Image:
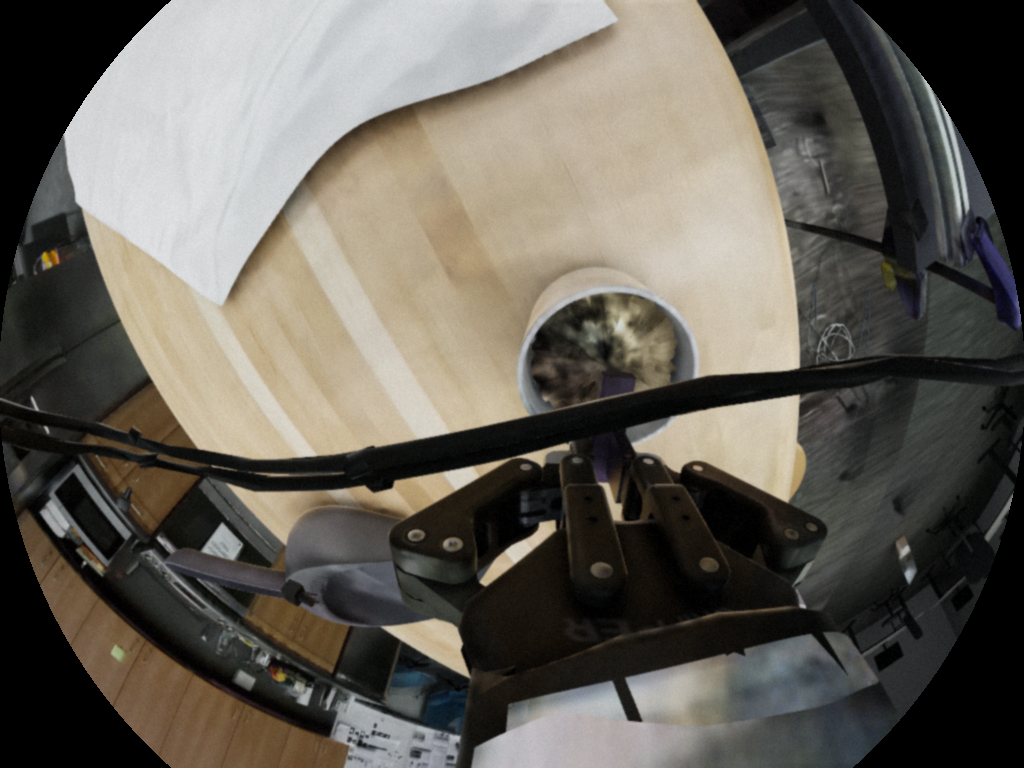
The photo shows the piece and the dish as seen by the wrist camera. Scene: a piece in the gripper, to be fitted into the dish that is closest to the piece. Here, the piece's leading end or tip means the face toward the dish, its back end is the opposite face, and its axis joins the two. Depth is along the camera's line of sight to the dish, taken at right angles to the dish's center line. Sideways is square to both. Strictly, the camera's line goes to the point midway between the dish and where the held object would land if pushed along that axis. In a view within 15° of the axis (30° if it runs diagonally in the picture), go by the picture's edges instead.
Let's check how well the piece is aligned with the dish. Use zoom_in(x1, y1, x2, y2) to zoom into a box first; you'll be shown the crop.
zoom_in(450, 220, 840, 610)
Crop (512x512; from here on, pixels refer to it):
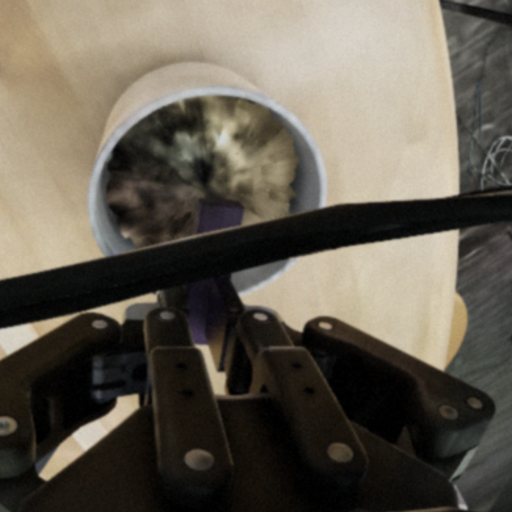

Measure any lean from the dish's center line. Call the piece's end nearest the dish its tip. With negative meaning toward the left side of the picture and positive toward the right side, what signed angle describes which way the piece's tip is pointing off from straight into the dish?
-2°

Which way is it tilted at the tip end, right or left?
left

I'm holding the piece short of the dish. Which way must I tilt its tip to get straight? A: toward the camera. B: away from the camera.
A

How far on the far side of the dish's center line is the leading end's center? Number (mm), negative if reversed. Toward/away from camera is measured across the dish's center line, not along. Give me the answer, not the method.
21

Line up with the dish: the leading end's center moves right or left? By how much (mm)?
7 mm right

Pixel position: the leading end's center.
(207, 271)

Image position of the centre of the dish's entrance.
(211, 208)

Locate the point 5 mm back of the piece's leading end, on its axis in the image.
(209, 278)

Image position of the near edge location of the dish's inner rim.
(179, 99)

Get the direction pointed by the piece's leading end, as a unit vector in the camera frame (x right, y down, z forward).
[0.09, -0.37, 0.93]

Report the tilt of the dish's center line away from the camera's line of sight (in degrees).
30

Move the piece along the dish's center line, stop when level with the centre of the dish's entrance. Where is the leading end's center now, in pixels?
(205, 262)
